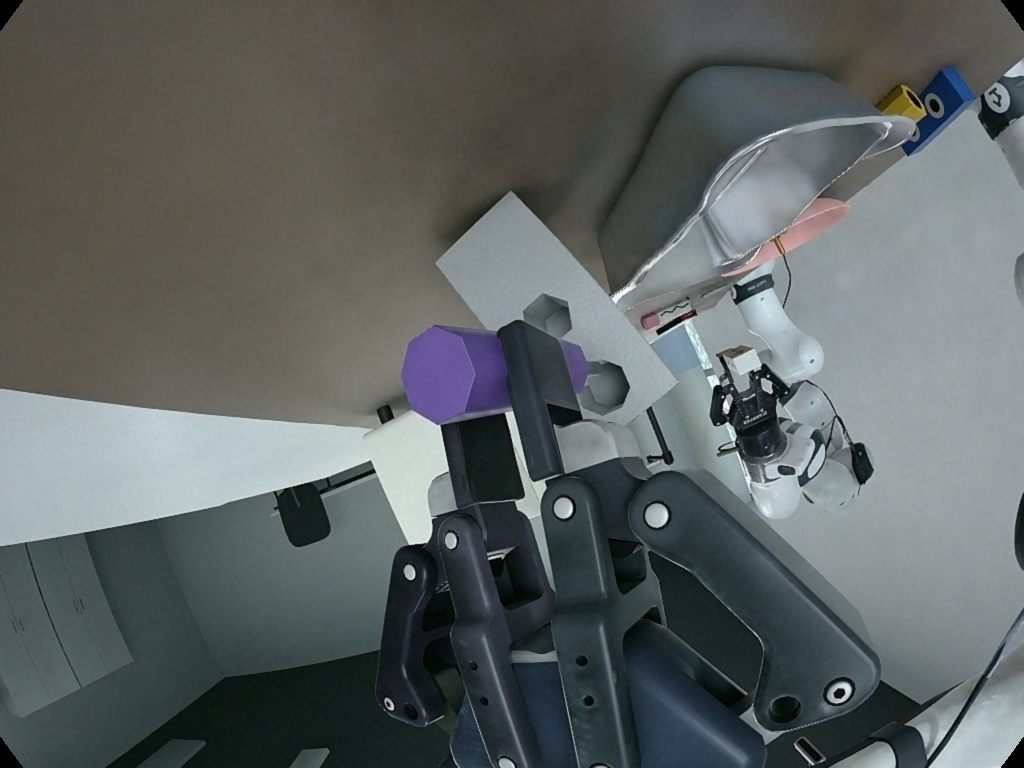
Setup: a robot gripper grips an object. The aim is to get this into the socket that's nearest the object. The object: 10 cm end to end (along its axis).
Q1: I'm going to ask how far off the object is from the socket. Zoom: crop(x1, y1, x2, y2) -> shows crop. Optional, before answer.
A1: crop(500, 240, 670, 410)
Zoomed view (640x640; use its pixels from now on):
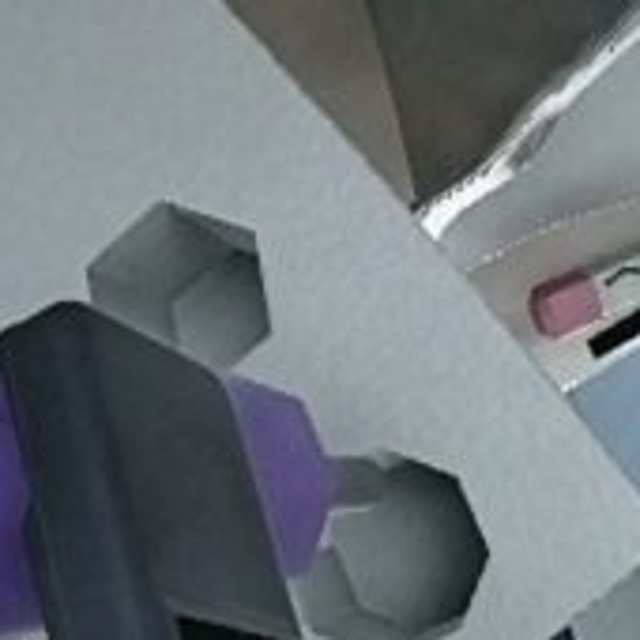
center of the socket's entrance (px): (383, 554)
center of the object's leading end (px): (363, 483)
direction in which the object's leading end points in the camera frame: [0.52, -0.05, 0.85]
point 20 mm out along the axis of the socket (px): (357, 562)
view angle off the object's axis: 20 degrees
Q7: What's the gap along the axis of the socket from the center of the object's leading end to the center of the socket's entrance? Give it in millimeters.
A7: Can't tell exactly when looking along the axis: probably 0 to 7 mm. A side view would settle it.
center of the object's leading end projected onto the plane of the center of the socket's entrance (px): (367, 483)
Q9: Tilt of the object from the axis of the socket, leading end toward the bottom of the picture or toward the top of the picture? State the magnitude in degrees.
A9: up, 1 degree
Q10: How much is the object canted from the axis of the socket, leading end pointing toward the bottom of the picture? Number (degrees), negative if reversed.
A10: -1
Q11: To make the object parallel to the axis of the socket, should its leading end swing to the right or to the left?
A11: left
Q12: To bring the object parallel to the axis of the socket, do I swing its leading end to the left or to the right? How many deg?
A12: left, 11 degrees
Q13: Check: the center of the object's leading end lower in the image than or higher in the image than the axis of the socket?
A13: higher
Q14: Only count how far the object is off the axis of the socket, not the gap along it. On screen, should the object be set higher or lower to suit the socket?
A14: lower
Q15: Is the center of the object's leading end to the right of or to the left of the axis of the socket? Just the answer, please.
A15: left
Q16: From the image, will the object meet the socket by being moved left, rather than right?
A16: No
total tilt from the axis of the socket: 11 degrees
